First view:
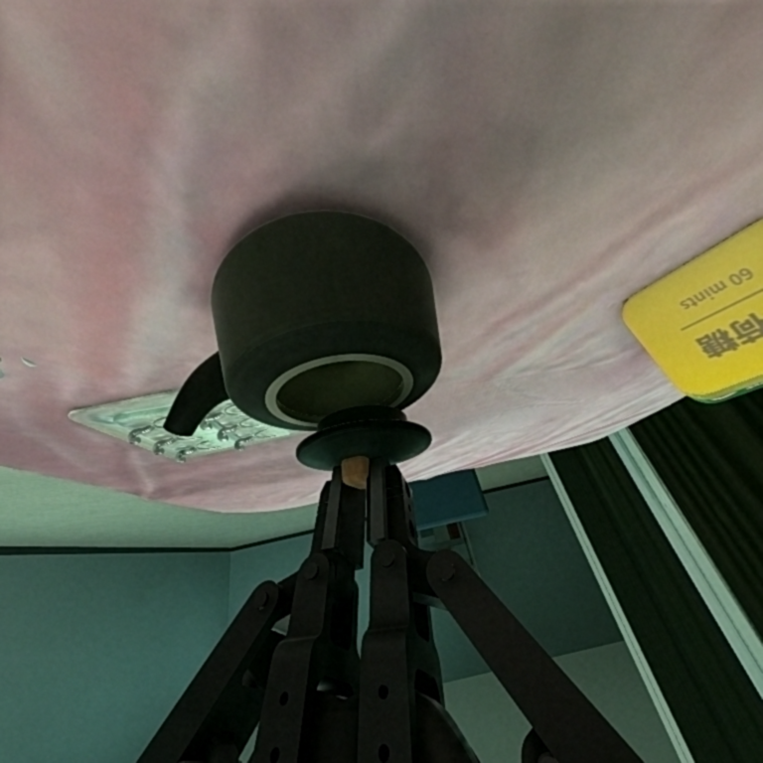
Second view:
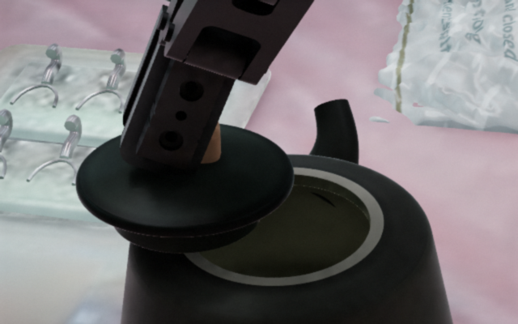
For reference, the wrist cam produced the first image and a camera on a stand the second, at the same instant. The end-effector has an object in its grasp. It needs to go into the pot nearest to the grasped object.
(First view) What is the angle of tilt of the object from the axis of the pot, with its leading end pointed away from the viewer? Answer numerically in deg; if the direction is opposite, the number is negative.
0
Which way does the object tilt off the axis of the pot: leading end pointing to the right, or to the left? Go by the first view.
Right
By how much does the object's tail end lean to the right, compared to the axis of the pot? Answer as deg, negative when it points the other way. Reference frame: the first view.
-4
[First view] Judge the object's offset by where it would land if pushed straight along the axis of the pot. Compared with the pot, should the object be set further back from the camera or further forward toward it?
Further forward
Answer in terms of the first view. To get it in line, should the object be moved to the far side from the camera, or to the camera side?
To the camera side, 25.0 mm.
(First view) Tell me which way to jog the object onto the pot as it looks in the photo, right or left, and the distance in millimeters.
Left, 6.5 millimeters
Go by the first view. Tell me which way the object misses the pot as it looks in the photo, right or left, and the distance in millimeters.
Right, 6.5 millimeters
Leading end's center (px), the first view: (362, 424)
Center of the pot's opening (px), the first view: (342, 397)
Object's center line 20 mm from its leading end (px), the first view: (367, 467)
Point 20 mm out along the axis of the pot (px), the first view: (349, 445)
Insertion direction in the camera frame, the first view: [-0.20, -0.85, 0.49]
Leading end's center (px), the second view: (186, 213)
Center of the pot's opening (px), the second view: (279, 223)
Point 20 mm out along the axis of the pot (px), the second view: (276, 162)
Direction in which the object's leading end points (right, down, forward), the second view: [0.02, 0.87, 0.49]
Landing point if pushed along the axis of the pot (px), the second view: (187, 222)
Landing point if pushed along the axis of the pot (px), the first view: (361, 419)
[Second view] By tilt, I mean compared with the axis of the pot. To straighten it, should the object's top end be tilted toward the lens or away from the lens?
Toward the lens, 3 degrees.
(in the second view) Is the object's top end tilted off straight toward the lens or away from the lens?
Away from the lens, 3 degrees.
